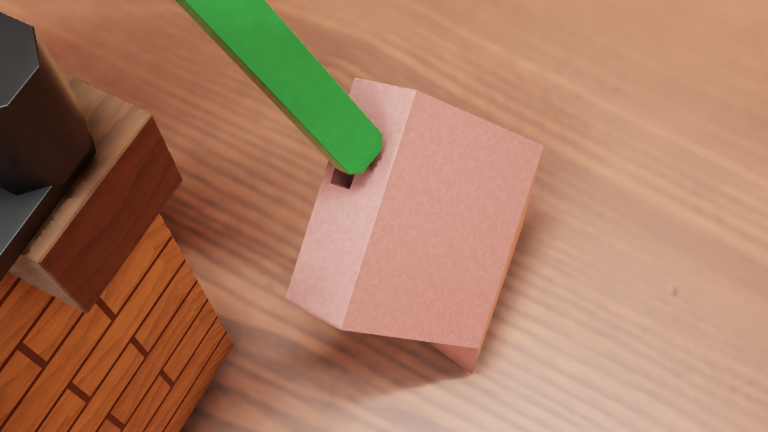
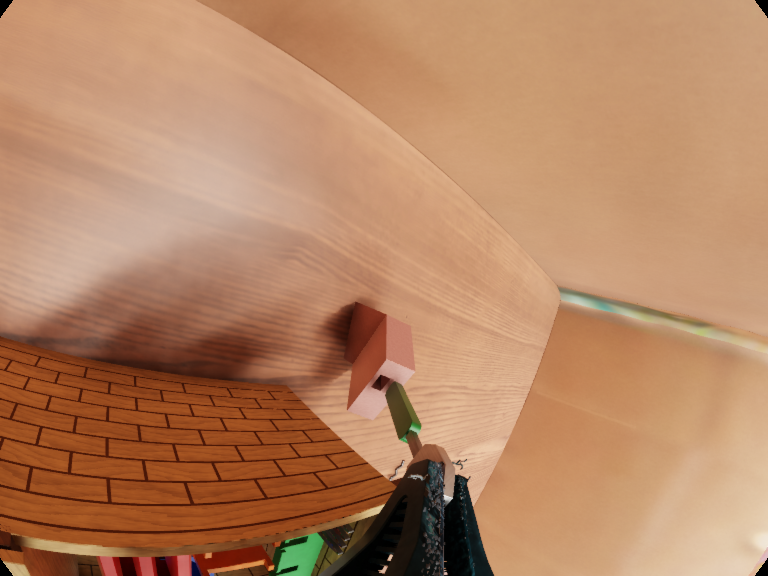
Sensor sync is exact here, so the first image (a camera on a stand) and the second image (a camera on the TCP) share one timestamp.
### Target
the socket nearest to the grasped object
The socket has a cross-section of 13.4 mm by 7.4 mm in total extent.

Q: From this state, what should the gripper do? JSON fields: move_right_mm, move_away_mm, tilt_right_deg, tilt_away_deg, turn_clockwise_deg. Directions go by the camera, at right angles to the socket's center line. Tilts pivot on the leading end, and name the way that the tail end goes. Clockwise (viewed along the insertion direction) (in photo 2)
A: {"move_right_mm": -8.1, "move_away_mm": -3.0, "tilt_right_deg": -7, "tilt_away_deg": 24, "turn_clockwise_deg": -5}
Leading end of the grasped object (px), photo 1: (365, 158)
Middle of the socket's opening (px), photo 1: (348, 159)
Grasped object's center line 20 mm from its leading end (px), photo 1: (313, 100)
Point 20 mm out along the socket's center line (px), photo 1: (283, 138)
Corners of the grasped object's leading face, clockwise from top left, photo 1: (372, 139), (386, 144), (359, 178), (345, 172)
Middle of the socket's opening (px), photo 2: (380, 382)
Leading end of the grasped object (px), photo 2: (393, 388)
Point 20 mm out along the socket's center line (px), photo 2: (380, 405)
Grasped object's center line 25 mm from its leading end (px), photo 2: (399, 404)
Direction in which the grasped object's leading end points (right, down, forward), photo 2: [-0.11, -0.06, 0.99]
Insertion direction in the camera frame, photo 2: [0.01, -0.46, 0.89]
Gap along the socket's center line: 2.5 mm
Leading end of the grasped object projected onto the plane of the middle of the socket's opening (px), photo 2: (393, 386)
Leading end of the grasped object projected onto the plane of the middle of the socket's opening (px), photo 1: (373, 161)
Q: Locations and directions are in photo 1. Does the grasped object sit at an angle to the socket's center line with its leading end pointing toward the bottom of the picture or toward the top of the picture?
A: Down
